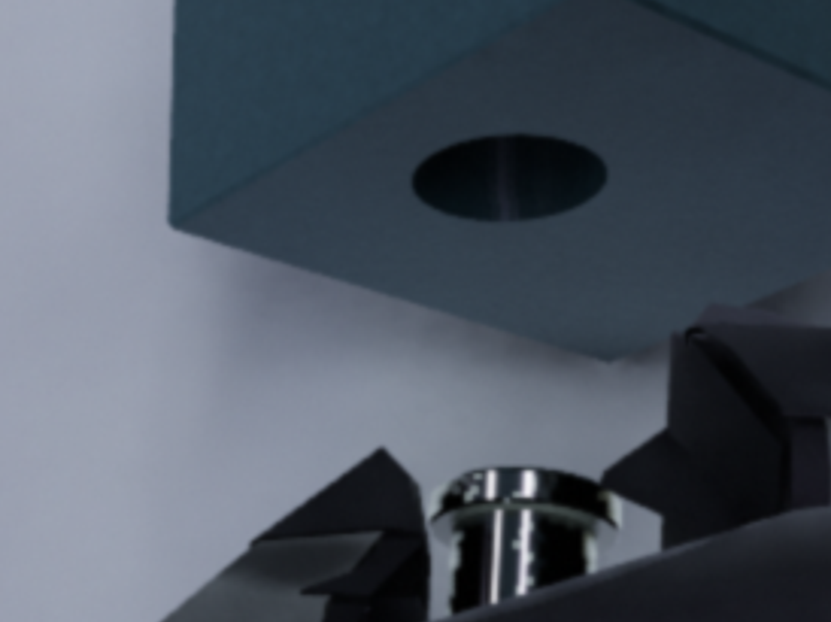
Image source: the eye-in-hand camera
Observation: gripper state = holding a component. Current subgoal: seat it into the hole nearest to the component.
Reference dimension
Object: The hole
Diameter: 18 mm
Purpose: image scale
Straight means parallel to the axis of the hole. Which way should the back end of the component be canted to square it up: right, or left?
It should be canted right.
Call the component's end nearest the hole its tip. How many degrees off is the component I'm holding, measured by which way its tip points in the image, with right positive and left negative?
5°
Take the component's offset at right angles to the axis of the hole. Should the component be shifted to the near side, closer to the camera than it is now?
No
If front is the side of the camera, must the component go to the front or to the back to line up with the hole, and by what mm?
To the back, 7.6 mm.
